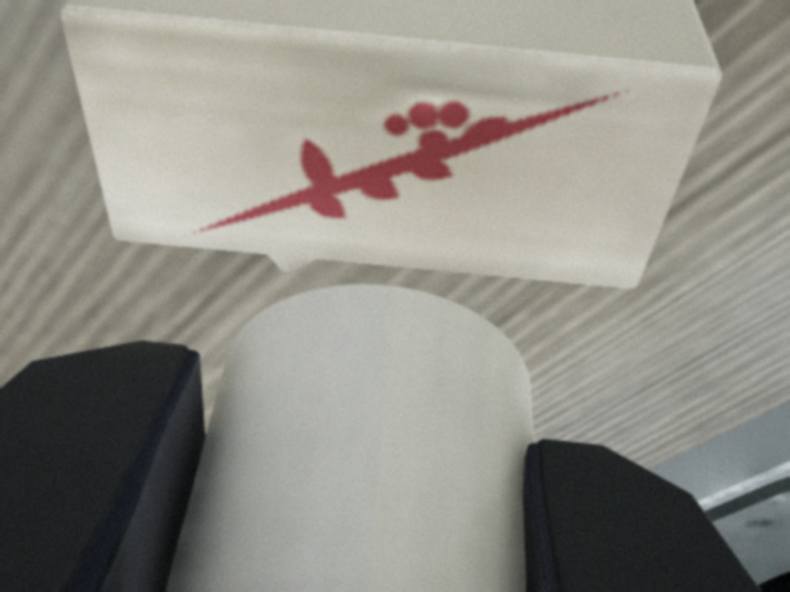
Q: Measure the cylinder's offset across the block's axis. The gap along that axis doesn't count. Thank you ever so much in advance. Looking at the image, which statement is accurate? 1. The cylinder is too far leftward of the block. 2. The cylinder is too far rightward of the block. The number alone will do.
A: 2
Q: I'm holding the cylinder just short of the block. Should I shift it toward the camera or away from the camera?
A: I should shift it toward the camera.
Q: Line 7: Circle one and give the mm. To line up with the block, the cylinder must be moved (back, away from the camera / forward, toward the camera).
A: Forward, toward the camera, 10.9 mm
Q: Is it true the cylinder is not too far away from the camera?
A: No
